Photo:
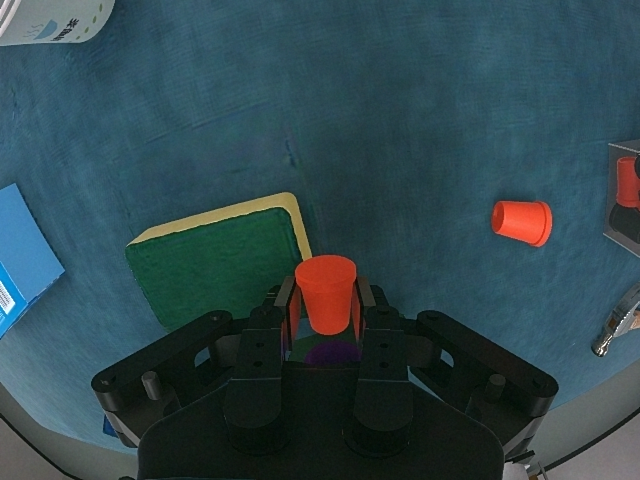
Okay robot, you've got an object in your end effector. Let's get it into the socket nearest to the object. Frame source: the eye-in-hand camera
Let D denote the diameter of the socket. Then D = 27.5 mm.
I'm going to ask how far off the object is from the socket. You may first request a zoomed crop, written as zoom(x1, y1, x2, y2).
zoom(230, 220, 420, 410)
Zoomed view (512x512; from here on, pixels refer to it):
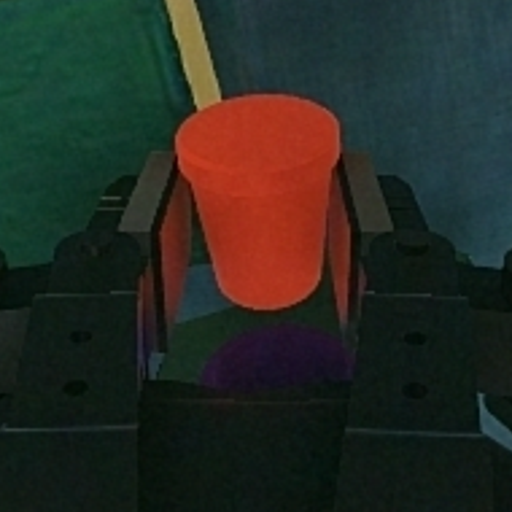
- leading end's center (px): (269, 278)
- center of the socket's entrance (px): (281, 379)
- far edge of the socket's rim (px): (277, 333)
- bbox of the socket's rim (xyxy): [213, 332, 350, 431]
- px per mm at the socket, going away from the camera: 3.6
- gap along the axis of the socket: 17.9 mm
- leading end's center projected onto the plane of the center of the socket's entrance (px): (274, 341)
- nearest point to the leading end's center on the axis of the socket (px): (276, 315)

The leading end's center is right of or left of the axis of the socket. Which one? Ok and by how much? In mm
left, 0.8 mm

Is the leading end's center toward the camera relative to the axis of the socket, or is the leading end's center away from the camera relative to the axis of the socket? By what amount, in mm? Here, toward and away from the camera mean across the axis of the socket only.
away, 11.1 mm

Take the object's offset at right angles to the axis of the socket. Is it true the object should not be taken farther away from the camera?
Yes

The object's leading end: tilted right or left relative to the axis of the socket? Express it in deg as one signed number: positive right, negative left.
0
